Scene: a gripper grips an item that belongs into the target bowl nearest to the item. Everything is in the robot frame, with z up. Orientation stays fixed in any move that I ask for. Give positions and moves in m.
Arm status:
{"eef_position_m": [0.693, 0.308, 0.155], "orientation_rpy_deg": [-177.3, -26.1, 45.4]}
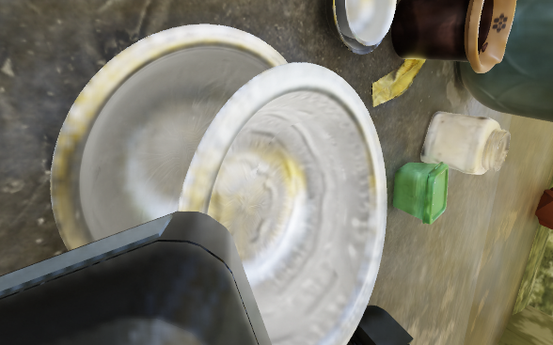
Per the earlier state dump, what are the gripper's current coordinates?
[0.693, 0.308, 0.155]

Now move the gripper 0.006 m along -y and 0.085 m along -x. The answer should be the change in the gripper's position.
[-0.085, -0.006, 0.000]
